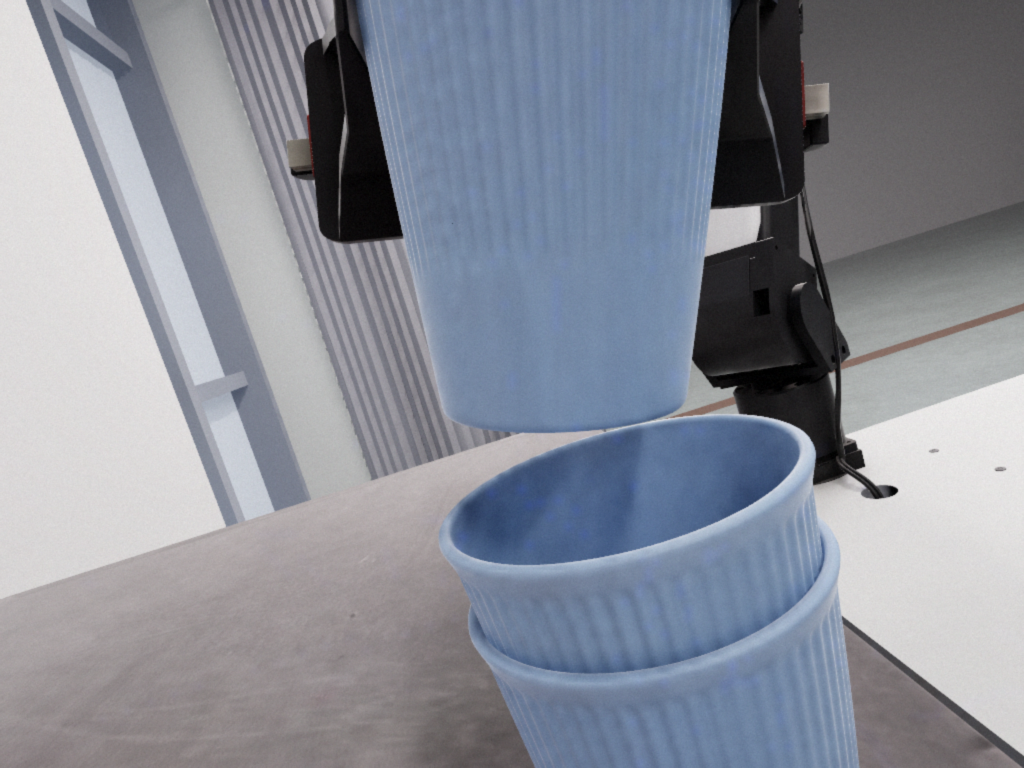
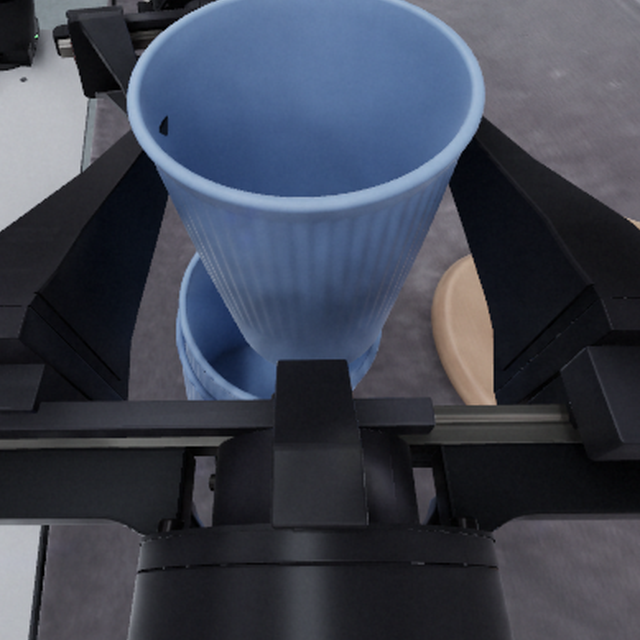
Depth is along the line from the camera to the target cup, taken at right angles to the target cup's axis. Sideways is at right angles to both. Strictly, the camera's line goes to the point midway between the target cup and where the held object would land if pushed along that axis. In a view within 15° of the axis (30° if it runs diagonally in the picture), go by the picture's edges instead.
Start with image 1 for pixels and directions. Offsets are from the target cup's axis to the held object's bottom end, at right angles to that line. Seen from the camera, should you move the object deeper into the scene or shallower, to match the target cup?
Shallower
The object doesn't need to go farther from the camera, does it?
No, it doesn't.
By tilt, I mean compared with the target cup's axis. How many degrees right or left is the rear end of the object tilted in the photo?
13° right.
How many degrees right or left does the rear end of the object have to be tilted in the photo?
13° left.
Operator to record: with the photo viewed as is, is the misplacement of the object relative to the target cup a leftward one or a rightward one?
Leftward
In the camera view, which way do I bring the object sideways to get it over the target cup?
To the right
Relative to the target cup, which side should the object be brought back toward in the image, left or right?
Right
